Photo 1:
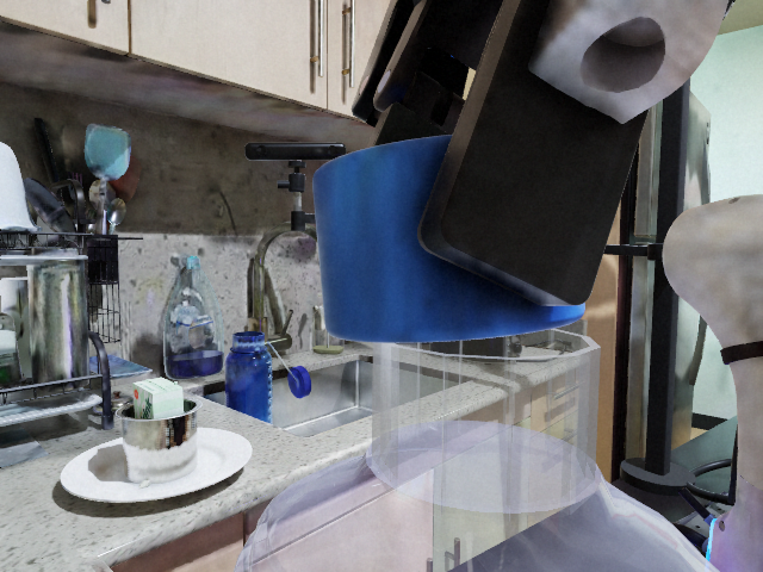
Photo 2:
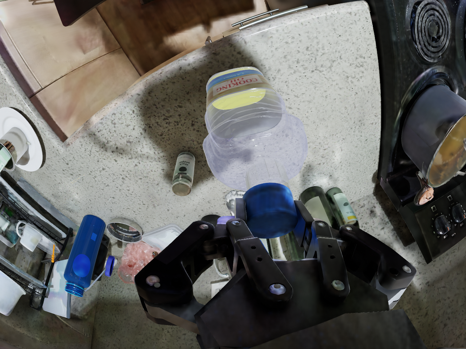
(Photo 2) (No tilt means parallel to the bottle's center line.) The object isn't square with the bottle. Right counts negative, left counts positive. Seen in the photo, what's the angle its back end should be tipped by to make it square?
-5°
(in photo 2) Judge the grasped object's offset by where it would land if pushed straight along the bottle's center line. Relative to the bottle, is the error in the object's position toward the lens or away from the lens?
Away from the lens
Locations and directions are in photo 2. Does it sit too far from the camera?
Yes.
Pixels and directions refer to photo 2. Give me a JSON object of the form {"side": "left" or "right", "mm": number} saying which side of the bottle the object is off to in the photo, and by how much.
{"side": "left", "mm": 3.6}
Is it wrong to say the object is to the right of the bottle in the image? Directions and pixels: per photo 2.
Yes
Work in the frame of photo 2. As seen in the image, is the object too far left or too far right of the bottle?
Too far left
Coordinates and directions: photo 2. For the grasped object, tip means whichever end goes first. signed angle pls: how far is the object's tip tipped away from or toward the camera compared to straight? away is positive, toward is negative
-3°
